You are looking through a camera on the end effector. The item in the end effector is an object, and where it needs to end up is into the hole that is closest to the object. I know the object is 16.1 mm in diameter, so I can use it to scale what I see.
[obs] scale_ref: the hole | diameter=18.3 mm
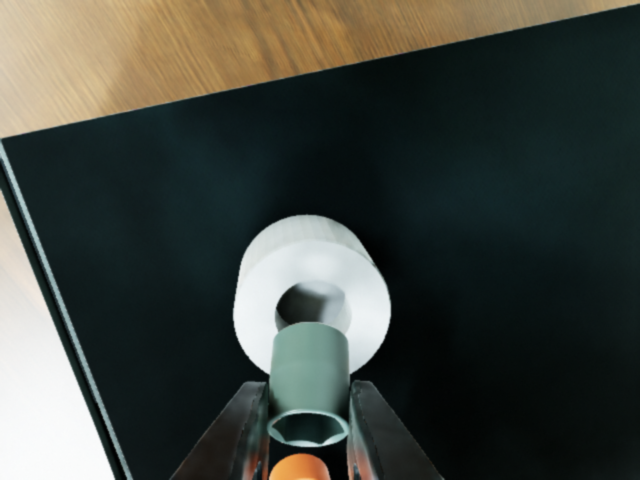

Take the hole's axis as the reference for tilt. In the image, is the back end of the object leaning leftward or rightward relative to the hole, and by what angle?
Leftward, 11°
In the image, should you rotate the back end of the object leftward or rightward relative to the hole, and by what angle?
Rightward, 11°
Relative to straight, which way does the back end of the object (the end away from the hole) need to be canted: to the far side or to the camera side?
Camera side
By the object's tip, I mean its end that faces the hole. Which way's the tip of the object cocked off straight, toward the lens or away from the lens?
Toward
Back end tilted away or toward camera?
away
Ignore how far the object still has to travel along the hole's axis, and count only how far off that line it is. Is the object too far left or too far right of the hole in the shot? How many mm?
Left, 1.8 mm
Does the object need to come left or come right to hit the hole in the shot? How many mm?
Right, 1.8 mm
